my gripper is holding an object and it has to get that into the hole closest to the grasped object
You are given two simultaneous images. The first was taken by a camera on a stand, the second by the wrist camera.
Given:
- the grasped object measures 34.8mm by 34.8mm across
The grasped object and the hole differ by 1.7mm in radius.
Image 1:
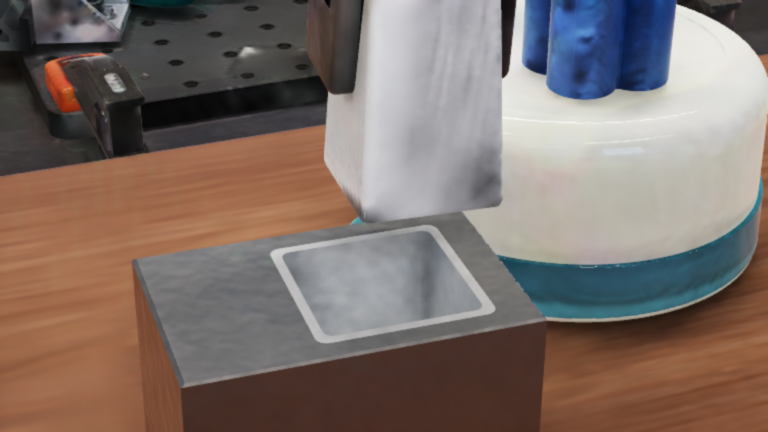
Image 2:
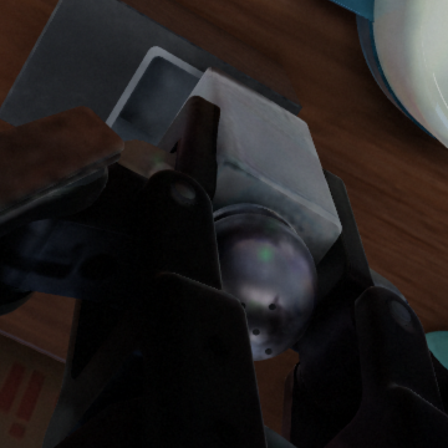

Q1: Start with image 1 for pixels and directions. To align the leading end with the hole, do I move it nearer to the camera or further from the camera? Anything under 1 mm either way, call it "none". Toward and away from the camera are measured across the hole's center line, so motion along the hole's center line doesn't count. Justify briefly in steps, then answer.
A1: Image 1: leading end at x=411, y=184, hole at x=379, y=280
Image 2: leading end at x=228, y=140, hole at x=176, y=130
Let g be the gap along the axis, d the offset away from image 1's camera, and s the offset to the right in image 1
s ≈ 7.2 mm
In image 1 it looks 22.9 mm out along the axis: 0.85 g + 0.53 d - 0.01 s = 22.9
In image 2 it looks 0.5 mm out along the axis: 0.38 g - 0.69 d + 0.62 s = 0.5
Solving: g = 17.5 mm, d = 15.4 mm
Final answer: Nearer

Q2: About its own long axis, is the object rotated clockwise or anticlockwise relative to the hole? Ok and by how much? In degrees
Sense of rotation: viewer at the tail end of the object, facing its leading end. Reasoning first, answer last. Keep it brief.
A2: Across its leading end, its midline runs from x=341, y=193 to x=479, y=176
Matched to the hole, that would run from x=342, y=194 to x=478, y=175
So it's rolled about 1° clockwise
Final answer: Clockwise, 1°
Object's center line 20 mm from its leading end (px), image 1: x=413, y=108
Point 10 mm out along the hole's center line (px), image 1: x=380, y=243
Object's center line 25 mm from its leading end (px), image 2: x=233, y=178
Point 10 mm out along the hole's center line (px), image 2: x=174, y=142
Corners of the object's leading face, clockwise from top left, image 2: x=210, y=62, x=309, y=123, x=244, y=213, x=148, y=156
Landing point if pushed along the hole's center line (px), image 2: x=226, y=118
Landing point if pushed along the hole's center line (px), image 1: x=410, y=248

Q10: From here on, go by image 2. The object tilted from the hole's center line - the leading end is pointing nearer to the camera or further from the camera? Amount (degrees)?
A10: Further, 1°
